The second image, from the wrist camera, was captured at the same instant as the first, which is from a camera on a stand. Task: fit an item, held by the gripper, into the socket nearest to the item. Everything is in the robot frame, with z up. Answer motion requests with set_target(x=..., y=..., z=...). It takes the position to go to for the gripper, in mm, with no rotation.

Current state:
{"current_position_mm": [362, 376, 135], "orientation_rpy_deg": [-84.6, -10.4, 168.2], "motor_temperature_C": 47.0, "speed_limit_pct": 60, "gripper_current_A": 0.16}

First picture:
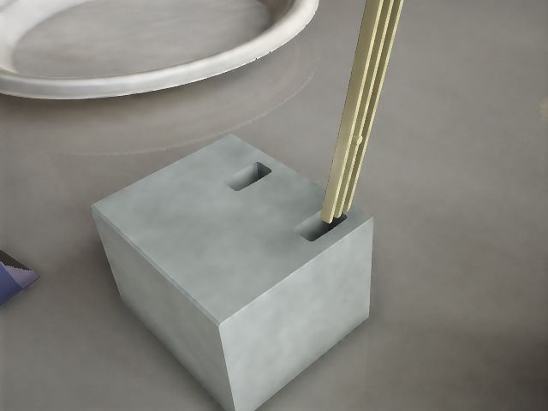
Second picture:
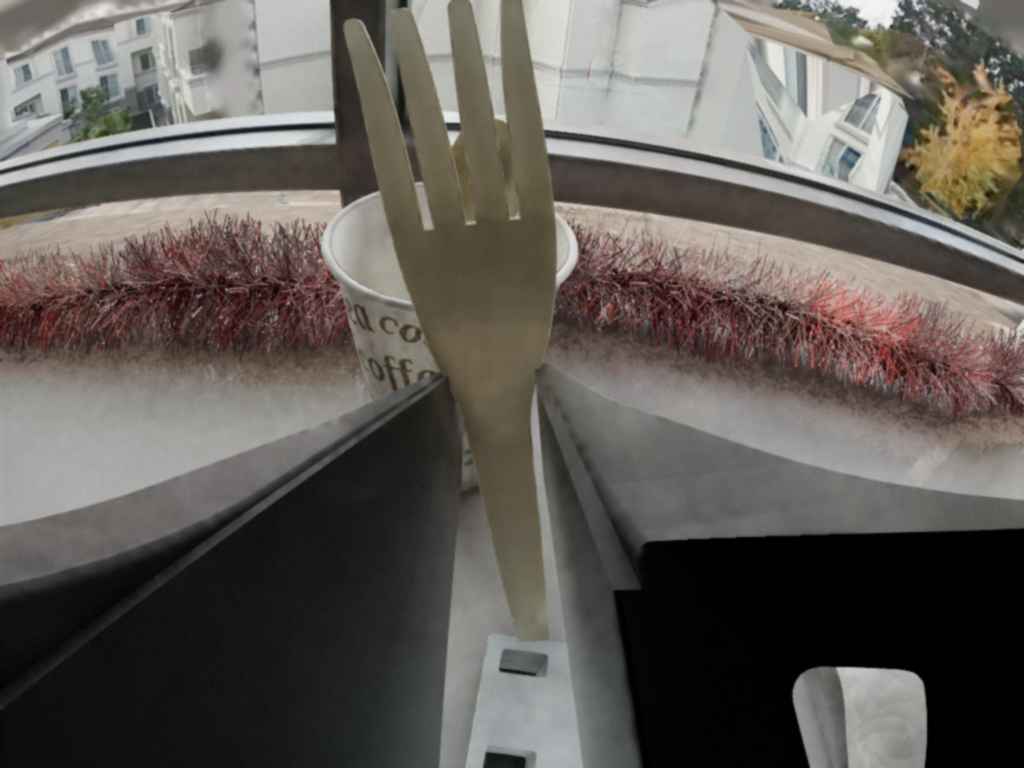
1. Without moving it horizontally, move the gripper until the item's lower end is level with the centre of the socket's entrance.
set_target(x=362, y=376, z=127)
